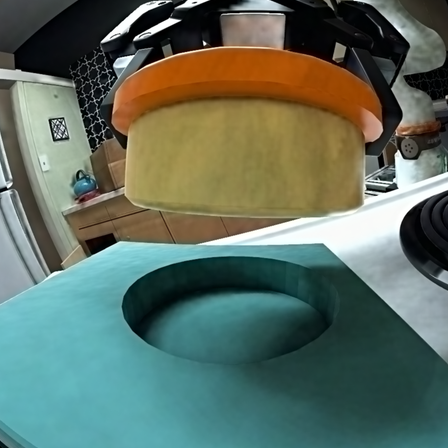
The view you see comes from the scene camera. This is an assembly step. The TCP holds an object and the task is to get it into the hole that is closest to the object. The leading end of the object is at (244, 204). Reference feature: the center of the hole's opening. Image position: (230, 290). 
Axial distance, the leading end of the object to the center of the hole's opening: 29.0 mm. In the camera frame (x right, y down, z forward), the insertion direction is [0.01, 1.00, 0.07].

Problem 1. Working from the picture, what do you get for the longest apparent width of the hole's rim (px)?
216 px

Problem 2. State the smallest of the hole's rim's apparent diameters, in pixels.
108 px

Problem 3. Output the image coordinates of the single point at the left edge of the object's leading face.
(136, 199)

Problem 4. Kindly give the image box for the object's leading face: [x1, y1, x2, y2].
[127, 197, 360, 219]

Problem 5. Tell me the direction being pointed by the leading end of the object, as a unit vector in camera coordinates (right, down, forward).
[-0.04, 1.00, 0.03]

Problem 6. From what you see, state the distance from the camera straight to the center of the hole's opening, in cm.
8.2 cm

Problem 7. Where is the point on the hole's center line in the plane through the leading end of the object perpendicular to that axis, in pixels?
(228, 203)

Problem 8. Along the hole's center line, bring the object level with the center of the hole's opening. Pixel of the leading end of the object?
(245, 292)

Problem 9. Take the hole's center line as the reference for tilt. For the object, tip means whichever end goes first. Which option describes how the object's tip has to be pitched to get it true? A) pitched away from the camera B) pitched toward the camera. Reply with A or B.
A

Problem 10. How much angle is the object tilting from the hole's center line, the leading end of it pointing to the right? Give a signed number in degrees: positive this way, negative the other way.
-3

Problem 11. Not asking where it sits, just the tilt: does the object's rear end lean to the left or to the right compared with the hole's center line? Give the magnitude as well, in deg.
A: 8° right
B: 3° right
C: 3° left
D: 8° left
B

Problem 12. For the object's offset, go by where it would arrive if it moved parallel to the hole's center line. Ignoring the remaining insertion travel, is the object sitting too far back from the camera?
No.

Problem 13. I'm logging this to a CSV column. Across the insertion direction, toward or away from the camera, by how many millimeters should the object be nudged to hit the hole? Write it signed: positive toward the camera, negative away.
-1.8

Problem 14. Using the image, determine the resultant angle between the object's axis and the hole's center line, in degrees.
4°
